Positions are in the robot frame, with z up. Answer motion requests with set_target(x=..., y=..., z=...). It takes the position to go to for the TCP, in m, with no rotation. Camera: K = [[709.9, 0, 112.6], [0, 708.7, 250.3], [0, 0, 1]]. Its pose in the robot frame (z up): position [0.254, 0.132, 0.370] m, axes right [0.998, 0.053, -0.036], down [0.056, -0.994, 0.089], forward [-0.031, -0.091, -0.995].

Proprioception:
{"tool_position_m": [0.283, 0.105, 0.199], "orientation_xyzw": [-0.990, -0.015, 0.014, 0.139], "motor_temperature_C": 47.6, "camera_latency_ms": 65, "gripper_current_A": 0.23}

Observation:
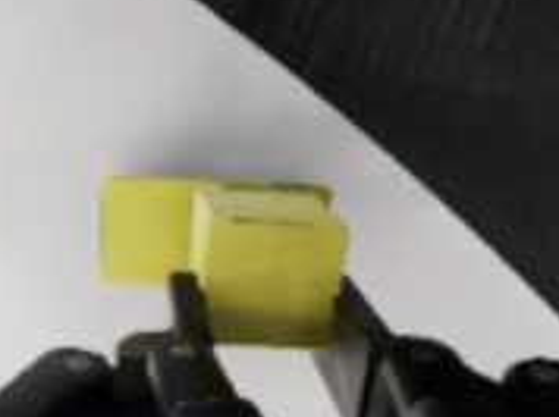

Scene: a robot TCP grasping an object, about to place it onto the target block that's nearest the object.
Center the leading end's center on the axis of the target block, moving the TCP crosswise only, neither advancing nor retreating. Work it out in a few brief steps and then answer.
Now at [0.283, 0.105, 0.199]
Move by [-0.009, 0.002, 0.000]
x: 0.283 - 0.009 = 0.274
y: 0.105 + 0.002 = 0.107
z: 0.199 + 0.000 = 0.199
Final answer: set_target(x=0.274, y=0.107, z=0.199)
